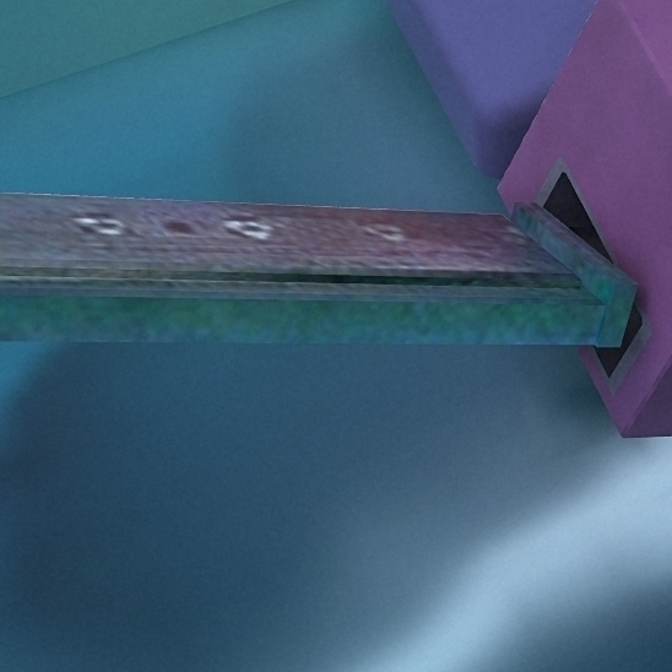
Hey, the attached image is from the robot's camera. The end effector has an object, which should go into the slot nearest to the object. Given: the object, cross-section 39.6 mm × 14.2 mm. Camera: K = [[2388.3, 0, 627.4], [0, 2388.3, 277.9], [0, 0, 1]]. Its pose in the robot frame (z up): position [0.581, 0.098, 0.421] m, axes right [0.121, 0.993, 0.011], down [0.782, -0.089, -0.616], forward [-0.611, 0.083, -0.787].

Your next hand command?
Twist the object 22 degrees clockwise, as seen from its rear end. Then push it straight in.

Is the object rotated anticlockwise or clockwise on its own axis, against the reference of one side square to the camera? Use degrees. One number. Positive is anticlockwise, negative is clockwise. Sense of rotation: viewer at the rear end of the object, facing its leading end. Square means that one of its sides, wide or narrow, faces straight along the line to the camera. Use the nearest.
-24

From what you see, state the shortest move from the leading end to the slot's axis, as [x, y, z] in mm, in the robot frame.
[-0.1, -0.1, -0.2]
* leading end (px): (578, 272)
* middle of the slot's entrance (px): (586, 272)
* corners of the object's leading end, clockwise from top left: (538, 200), (639, 281), (620, 347), (521, 263)
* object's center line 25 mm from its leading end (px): (471, 269)
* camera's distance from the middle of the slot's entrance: 48.0 cm
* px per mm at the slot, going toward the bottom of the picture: 5.0
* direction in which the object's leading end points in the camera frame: [0.81, 0.02, 0.58]
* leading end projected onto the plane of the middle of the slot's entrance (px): (586, 272)
